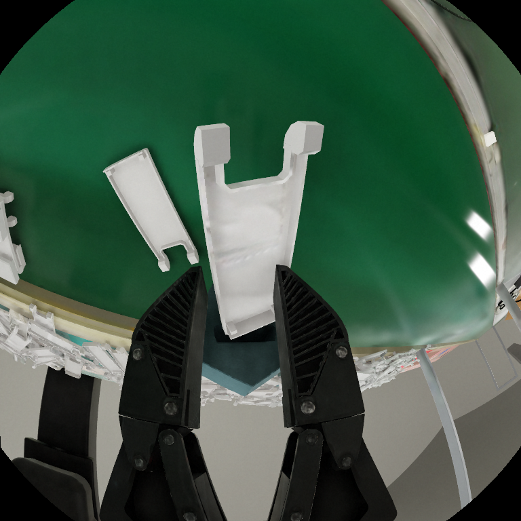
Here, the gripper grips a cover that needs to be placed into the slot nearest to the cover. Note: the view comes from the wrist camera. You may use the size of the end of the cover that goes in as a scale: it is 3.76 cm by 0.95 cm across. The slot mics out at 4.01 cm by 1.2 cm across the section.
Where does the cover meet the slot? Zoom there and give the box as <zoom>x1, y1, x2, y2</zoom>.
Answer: <zoom>160, 50, 480, 370</zoom>
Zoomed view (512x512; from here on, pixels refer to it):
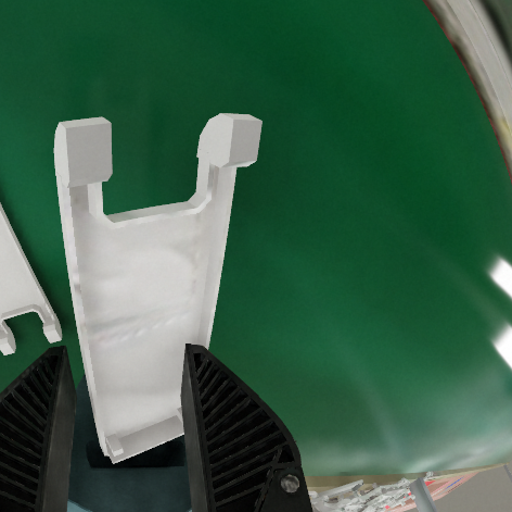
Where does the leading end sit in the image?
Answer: [150, 436]
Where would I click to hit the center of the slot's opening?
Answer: [137, 454]
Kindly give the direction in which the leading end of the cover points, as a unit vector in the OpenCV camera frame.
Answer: [-0.03, 0.72, 0.69]
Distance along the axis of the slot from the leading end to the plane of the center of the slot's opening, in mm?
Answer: 11.8 mm
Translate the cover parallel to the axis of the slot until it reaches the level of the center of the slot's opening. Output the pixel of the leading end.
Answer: [145, 451]
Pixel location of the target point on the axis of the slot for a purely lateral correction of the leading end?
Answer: [142, 439]
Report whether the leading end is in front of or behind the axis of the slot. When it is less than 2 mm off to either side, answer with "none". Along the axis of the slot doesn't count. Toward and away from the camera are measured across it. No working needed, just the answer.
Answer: Behind
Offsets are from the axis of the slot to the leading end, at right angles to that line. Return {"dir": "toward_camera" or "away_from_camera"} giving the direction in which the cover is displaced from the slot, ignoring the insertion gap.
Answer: {"dir": "away_from_camera"}
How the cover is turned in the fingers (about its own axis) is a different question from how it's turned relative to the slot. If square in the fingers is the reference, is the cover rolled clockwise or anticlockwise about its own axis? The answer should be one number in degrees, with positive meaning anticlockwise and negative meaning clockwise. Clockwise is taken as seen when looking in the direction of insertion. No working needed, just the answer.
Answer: 24
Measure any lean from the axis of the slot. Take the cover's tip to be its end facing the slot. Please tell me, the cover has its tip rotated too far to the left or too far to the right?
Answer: Too far to the right.
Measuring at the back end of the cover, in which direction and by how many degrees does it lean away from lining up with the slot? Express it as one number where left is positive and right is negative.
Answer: +10°
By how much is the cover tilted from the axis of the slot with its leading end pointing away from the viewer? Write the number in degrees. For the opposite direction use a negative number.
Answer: 4
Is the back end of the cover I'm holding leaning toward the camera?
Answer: Yes.
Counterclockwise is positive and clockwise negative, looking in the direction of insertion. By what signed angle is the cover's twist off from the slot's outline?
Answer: +19°
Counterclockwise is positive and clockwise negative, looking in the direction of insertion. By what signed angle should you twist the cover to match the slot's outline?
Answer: -19°
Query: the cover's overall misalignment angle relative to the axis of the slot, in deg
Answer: 11°
